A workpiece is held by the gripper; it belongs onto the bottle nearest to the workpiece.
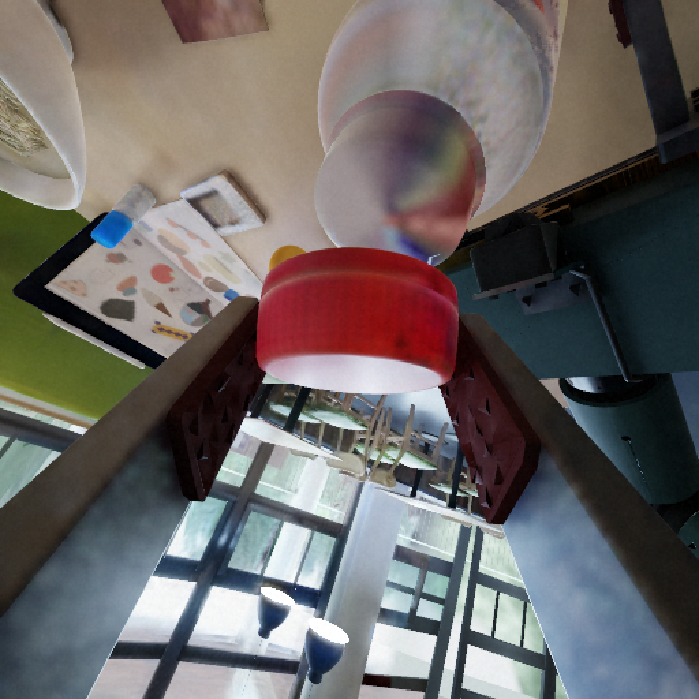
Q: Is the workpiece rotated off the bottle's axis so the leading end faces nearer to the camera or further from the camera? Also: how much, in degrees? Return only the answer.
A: 6° nearer

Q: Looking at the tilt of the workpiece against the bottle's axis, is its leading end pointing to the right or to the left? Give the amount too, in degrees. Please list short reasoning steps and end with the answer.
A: Leading end at (358, 302)
10 mm back along its center line: (355, 345)
If it were straight, that would be at (343, 340)
The difference has a component of 13.7 px to the right
At about 4.78 px/mm, that's 13.7 / 4.78 = 2.9 mm
Its back end leans asin(2.9 / 10) = 17° that way, so its leading end points to the left
Final answer: 17° left

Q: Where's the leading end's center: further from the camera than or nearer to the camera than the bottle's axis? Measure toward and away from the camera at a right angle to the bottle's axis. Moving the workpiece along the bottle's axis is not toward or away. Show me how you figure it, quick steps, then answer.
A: Leading end at (358, 302), bottle at (385, 220)
Gap along the axis ≈ 20.3 mm
Pushed straight on, it lands at (385, 236)
Its miss has a component of 15.6 px further from the camera
Scale that way ≈ 3.22 px/mm
Offset = 15.6 / 3.22 = 4.8 mm
Final answer: Further
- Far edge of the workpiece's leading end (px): (343, 332)
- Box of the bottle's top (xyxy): [313, 139, 464, 273]
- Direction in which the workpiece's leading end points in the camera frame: [0.07, -0.95, 0.29]
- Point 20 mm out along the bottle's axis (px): (357, 286)
